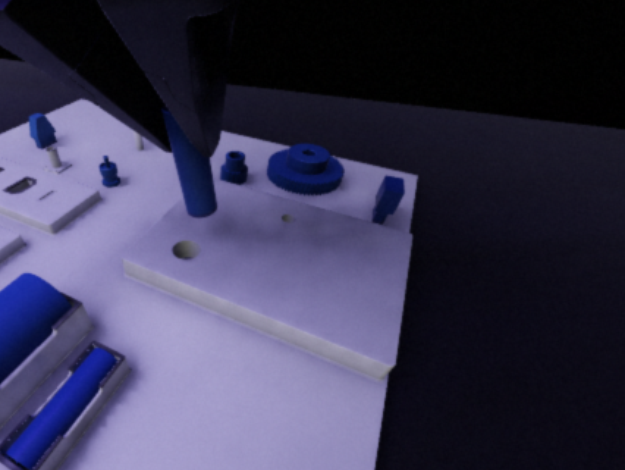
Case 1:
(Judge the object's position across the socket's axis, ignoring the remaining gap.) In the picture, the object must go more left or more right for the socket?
More left
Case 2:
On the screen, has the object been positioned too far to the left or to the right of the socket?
It has been positioned too far to the right.
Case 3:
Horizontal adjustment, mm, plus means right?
-9.3 mm
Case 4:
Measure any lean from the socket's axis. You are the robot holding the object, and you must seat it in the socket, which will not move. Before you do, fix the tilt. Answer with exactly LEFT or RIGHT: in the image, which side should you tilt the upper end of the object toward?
RIGHT
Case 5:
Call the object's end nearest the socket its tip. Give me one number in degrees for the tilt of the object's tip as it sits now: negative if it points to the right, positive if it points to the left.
-9°
